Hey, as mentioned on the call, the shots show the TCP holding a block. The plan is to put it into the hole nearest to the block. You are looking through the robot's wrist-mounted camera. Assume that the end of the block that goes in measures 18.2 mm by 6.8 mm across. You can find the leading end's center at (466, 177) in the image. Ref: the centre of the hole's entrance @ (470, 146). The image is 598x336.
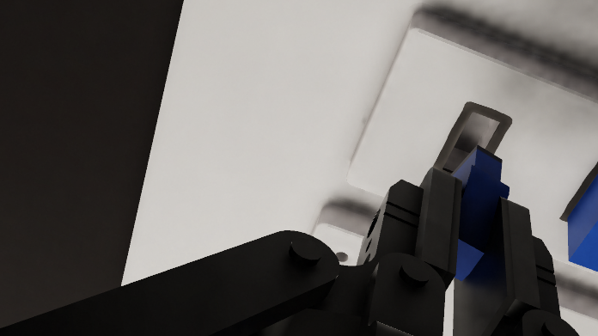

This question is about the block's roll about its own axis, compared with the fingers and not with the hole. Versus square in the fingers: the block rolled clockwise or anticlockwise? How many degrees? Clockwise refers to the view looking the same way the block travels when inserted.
8° clockwise

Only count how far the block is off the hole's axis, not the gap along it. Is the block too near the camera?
Yes

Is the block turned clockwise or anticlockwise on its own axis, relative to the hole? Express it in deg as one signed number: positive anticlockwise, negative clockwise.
-11
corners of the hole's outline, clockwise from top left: (472, 111), (501, 122), (469, 180), (441, 169)
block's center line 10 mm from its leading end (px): (462, 206)
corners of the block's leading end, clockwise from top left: (477, 144), (502, 159), (456, 209), (432, 195)
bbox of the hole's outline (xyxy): [441, 111, 501, 180]
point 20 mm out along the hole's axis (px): (464, 199)
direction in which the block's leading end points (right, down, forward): [0.12, -0.66, 0.74]
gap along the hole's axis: 18.4 mm
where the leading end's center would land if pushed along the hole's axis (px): (472, 130)
